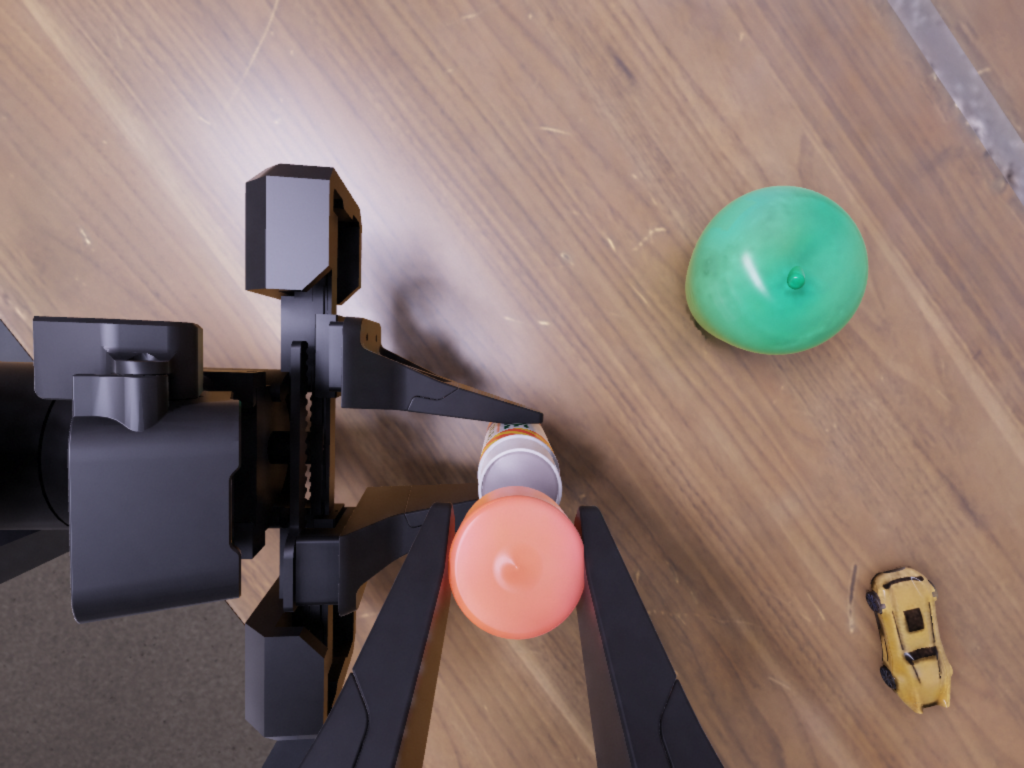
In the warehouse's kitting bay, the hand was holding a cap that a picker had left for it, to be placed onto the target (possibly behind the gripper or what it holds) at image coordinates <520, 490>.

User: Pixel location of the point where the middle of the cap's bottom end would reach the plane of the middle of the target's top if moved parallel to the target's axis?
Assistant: x=513, y=507

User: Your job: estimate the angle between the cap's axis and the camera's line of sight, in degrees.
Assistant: 10°

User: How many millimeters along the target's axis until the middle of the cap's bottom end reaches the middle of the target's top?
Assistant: 29 mm

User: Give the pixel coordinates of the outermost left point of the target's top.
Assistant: x=477, y=493

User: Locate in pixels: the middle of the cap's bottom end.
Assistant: x=515, y=544

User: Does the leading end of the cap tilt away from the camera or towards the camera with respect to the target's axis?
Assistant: away

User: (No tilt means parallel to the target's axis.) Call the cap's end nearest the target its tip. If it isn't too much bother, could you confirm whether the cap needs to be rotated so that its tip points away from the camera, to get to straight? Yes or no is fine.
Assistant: No

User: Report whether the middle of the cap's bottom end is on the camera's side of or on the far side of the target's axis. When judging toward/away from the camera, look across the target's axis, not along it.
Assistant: far side

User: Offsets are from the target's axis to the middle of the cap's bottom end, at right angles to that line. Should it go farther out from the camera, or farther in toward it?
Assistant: Farther in toward the camera, 5 mm.

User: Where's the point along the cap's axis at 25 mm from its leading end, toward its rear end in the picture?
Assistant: x=517, y=567

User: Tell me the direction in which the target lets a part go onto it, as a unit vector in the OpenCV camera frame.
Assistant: [-0.02, -0.07, 1.00]
